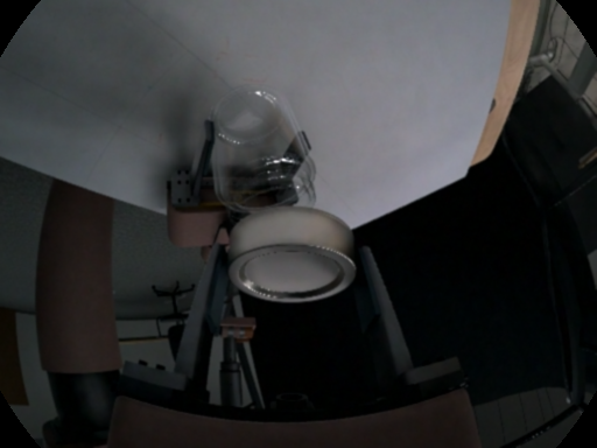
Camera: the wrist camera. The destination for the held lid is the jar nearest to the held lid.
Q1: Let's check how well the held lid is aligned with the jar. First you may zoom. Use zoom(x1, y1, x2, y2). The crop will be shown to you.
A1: zoom(180, 100, 410, 330)
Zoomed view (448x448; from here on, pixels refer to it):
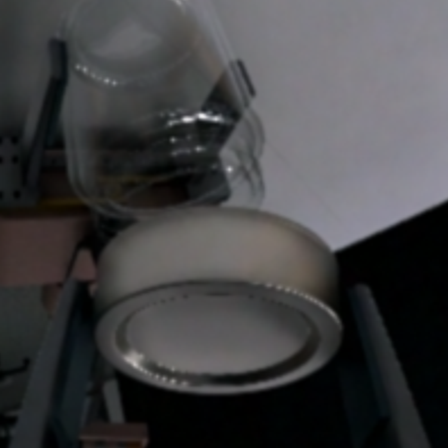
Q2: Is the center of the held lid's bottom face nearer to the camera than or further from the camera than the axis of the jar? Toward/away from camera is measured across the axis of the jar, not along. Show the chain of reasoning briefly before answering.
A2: Leading end at (217, 288), jar at (182, 217)
Gap along the axis ≈ 31.8 mm
Pushed straight on, it lands at (192, 198)
Its miss has a component of 15.3 px nearer to the camera
Scale that way ≈ 1.34 px/mm
Offset = 15.3 / 1.34 = 11.4 mm
=> Nearer
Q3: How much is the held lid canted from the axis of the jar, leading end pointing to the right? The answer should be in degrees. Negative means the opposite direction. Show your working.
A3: Leading end at (217, 288)
20 mm back along its center line: (217, 348)
If it were straight, that would be at (235, 352)
The difference has a component of 16.4 px to the left
At about 3.51 px/mm, that's 16.4 / 3.51 = 4.7 mm
Its tail end leans asin(4.7 / 20) = 14° that way, so its leading end points to the right
=> 14
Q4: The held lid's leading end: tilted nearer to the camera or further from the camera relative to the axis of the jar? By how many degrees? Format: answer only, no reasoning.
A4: 18° further
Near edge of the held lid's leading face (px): (207, 204)
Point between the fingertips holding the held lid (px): (217, 310)
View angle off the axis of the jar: 64°
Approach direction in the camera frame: [-0.27, -0.89, 0.37]
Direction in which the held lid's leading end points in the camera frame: [-0.02, -0.78, 0.63]
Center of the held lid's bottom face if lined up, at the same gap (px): (205, 302)
